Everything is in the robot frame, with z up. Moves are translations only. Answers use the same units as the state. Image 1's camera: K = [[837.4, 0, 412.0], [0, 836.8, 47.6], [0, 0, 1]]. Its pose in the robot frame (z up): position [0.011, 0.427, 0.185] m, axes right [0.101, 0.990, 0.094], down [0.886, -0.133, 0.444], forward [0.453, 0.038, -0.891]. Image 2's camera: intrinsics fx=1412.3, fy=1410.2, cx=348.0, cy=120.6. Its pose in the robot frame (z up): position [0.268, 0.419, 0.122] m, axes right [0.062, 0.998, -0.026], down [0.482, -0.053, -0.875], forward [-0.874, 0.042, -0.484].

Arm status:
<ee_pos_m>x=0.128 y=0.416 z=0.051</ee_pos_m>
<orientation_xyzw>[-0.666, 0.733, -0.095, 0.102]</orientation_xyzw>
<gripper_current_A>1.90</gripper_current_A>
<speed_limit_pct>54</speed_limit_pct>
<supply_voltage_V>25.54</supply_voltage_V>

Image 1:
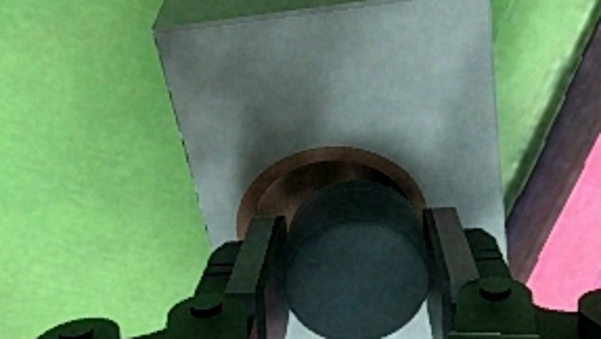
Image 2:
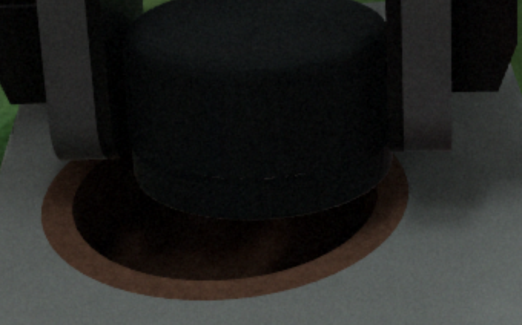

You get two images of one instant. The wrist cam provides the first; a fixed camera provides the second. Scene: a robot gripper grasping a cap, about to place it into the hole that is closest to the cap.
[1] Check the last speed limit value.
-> 54%

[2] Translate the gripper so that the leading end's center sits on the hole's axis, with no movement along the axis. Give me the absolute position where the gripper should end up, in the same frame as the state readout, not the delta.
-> x=0.127 y=0.411 z=0.051
